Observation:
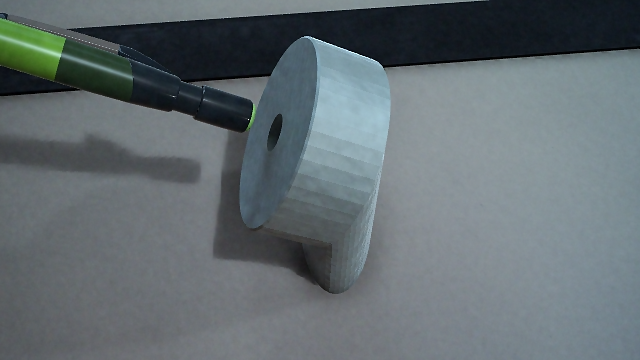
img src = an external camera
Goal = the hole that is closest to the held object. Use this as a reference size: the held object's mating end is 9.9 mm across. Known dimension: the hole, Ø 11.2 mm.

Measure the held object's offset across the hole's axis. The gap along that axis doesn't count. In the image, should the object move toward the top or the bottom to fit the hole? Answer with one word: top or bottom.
bottom
